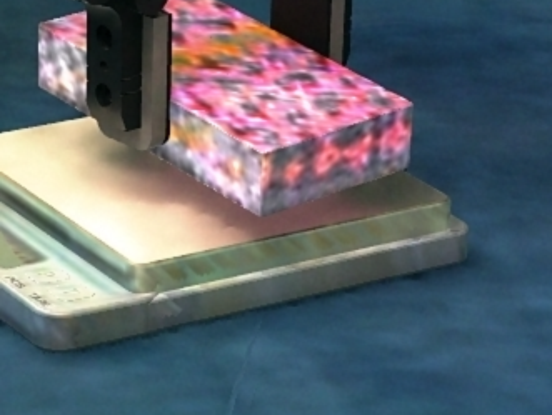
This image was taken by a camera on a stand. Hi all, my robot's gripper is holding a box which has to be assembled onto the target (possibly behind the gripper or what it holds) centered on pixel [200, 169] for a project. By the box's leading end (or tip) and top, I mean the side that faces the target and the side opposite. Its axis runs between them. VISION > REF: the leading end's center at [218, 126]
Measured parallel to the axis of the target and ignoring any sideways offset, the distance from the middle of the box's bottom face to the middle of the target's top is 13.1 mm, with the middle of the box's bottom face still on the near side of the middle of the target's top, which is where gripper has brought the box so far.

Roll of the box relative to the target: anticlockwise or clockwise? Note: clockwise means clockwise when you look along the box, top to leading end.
anticlockwise

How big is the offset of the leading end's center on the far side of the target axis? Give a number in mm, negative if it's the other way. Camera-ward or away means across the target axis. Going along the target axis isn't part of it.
-2

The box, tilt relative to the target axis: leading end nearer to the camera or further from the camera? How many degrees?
4° further

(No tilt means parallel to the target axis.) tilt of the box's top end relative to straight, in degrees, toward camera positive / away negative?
+4°
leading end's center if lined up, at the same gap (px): [201, 124]
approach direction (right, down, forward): [-0.05, 0.93, 0.36]
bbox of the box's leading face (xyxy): [27, 43, 412, 218]
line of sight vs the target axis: 69°
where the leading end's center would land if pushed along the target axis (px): [216, 171]
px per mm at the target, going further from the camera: 1.3
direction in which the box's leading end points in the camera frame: [-0.14, 0.90, 0.42]

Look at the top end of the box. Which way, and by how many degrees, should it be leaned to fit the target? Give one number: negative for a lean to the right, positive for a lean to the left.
+5°

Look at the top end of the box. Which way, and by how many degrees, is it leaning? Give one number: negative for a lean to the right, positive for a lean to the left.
-5°
